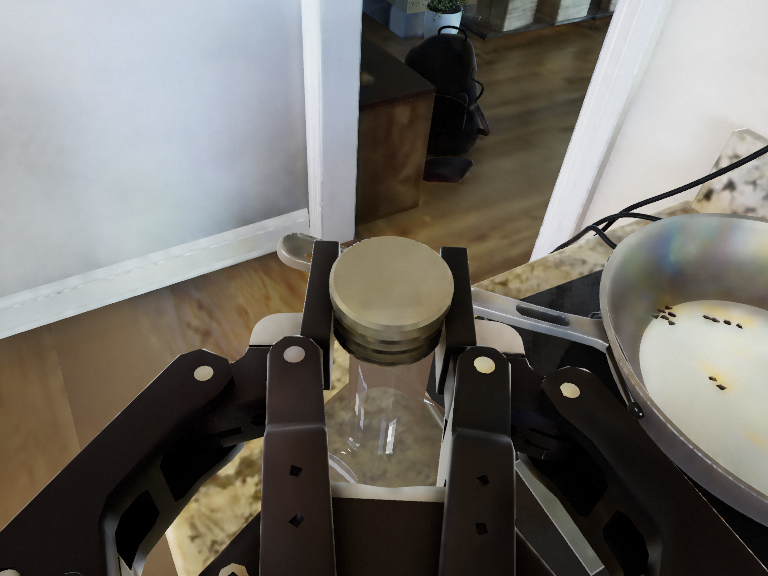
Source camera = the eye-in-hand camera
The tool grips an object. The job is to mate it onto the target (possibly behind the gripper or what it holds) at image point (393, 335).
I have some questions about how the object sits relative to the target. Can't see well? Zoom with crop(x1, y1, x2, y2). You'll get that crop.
crop(290, 260, 470, 440)
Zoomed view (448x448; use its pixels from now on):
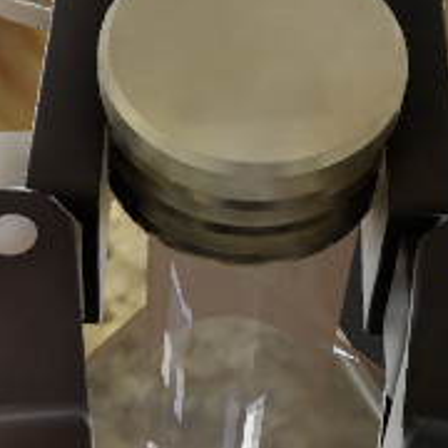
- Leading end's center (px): (243,145)
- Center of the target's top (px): (256,188)
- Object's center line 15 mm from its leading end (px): (253,56)
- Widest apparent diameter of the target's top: 214 px
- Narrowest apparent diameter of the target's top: 164 px
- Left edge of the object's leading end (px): (102,129)
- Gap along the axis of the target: 11.4 mm
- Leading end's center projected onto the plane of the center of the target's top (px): (236,211)
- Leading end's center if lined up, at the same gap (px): (264,121)
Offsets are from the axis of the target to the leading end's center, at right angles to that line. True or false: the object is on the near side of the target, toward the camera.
True
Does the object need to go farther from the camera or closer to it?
Farther from the camera, by 3.8 mm.
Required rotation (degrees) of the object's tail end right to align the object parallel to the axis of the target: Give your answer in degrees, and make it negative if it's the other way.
0
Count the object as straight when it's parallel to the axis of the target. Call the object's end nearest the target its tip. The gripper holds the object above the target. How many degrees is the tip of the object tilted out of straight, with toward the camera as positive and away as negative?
-5°
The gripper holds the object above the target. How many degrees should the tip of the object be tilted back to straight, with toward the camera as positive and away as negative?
+5°
